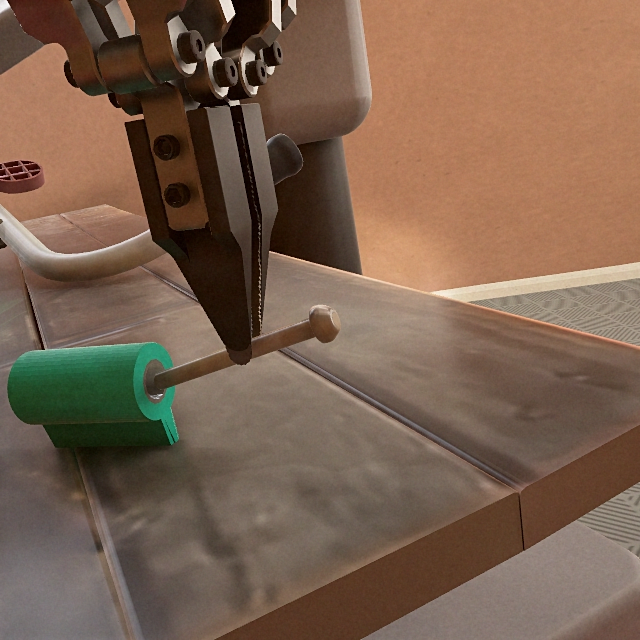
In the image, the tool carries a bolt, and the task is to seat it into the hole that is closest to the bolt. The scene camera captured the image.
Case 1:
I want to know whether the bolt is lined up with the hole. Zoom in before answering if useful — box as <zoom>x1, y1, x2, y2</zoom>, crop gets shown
<zoom>110, 320, 250, 460</zoom>
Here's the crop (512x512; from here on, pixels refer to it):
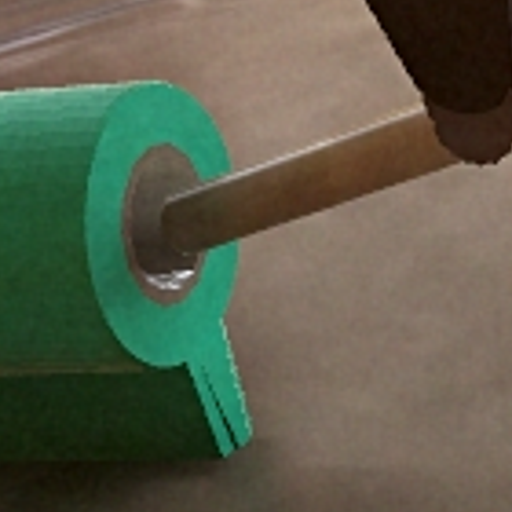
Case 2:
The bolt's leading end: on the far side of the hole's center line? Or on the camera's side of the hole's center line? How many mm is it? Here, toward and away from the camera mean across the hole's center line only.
0.3 mm to the camera's side
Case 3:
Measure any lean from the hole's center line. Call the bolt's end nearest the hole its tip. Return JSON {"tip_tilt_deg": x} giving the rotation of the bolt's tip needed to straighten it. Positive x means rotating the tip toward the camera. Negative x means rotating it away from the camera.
{"tip_tilt_deg": 7}
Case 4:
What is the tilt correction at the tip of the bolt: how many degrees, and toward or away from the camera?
7° toward the camera
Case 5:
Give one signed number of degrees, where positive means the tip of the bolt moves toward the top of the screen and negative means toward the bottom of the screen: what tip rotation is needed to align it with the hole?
13
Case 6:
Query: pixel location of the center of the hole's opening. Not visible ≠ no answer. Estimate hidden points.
(166,224)
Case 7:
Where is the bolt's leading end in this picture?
(179,224)
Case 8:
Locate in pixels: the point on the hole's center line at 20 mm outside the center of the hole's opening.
(410,211)
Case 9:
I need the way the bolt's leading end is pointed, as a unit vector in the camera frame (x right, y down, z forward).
[-0.87, 0.31, 0.38]
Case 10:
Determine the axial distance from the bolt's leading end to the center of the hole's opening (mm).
1.3
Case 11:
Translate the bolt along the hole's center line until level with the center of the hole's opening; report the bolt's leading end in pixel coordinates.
(164,225)
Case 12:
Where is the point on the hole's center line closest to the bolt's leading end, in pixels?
(181,223)
